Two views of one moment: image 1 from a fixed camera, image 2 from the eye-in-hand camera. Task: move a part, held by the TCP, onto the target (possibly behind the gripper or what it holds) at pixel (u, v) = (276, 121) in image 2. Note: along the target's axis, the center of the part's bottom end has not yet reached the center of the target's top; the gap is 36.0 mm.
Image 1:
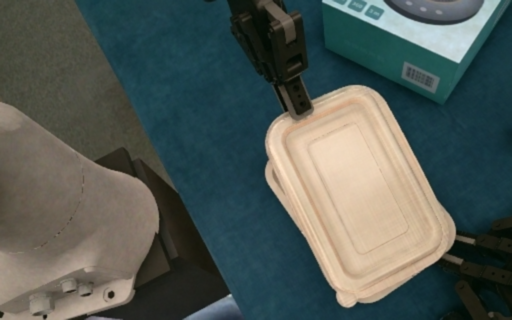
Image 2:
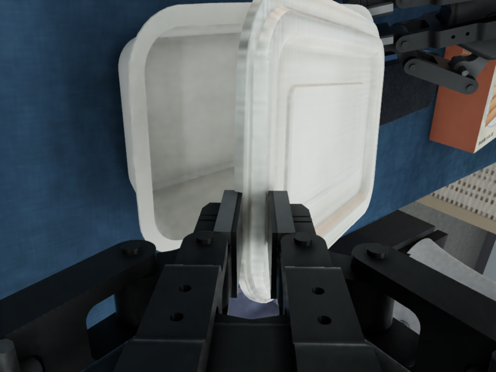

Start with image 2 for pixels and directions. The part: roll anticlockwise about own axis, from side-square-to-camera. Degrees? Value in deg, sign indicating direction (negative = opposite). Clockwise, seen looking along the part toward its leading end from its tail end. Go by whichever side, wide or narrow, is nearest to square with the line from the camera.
8
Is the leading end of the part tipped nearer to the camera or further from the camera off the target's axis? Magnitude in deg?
Nearer, 14°
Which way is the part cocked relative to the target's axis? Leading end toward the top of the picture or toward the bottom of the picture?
Down
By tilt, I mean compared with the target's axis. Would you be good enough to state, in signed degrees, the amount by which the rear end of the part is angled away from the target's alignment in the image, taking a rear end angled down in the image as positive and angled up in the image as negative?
-14°
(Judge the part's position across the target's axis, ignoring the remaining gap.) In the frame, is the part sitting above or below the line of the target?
Above
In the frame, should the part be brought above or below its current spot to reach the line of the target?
Below
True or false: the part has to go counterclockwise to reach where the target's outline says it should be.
True.
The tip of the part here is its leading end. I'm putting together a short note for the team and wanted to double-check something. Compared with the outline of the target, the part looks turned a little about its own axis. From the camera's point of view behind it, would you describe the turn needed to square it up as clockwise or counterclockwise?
Counterclockwise
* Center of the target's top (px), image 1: (354, 198)
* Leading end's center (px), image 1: (356, 187)
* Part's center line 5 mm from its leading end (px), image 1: (358, 186)
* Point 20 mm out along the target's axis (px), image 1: (355, 192)
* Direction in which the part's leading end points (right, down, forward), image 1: [-0.10, 0.19, 0.98]
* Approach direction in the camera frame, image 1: [0.18, 0.37, 0.91]
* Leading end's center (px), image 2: (325, 136)
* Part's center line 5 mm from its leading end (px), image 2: (335, 137)
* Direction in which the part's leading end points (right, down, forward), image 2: [-0.87, -0.14, 0.47]
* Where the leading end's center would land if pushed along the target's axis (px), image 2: (277, 119)
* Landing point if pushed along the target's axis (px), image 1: (356, 198)
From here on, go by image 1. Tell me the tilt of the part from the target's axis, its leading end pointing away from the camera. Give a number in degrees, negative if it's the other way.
10
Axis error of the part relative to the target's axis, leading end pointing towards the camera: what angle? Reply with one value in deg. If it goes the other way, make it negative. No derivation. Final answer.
-10
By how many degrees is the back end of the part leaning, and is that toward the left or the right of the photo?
17°, toward the right.
